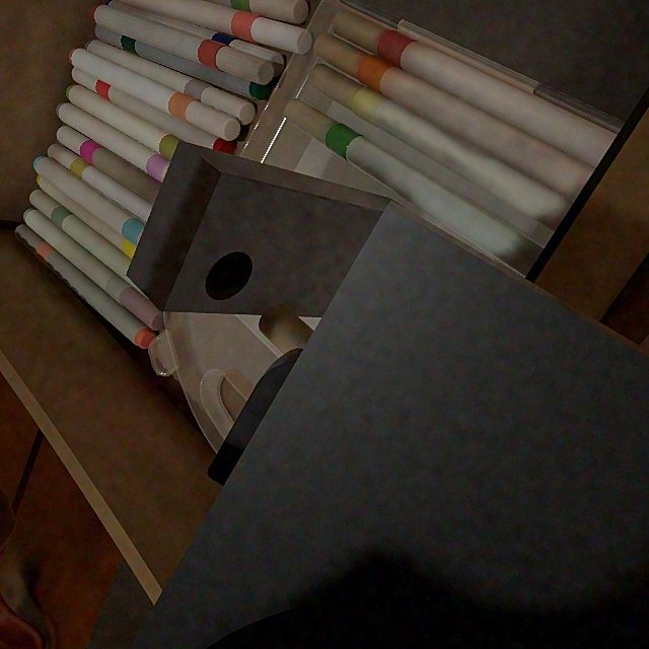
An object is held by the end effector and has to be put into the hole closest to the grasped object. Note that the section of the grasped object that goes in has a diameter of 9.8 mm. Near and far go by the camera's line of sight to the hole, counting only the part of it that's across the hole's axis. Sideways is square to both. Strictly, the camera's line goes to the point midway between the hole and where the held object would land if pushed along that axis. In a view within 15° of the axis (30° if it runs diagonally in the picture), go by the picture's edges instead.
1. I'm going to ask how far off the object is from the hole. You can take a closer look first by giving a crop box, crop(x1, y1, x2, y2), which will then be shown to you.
crop(170, 230, 320, 380)
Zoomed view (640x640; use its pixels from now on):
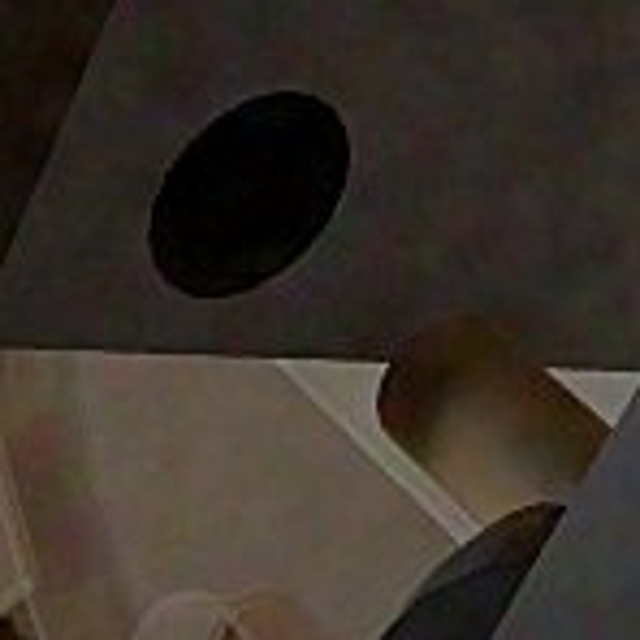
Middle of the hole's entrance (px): x=251, y=196
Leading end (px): x=432, y=373
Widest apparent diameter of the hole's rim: 241 px
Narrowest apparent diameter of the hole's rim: 158 px
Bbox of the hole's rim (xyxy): [149, 91, 348, 298]
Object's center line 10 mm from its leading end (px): x=528, y=460
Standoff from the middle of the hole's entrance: 12.5 mm
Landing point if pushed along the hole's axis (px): x=317, y=269

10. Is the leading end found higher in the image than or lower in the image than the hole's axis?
Lower

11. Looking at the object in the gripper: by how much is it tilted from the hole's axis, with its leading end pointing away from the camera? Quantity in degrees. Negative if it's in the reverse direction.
2

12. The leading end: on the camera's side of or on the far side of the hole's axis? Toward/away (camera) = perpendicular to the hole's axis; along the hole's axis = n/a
Far side
